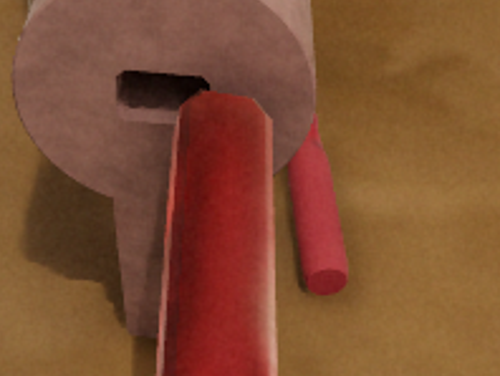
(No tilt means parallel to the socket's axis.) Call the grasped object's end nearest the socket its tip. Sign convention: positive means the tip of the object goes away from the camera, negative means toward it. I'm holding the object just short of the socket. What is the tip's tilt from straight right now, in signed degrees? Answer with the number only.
-6.6
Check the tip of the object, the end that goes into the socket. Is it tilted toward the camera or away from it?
Toward the camera
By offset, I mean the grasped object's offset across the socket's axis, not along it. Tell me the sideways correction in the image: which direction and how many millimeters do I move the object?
Left, 14.2 mm
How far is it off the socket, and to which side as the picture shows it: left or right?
14.2 mm to the right
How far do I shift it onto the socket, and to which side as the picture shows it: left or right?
14.2 mm to the left
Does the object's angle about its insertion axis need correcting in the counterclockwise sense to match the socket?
Yes.
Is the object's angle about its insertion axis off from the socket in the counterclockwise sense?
No.
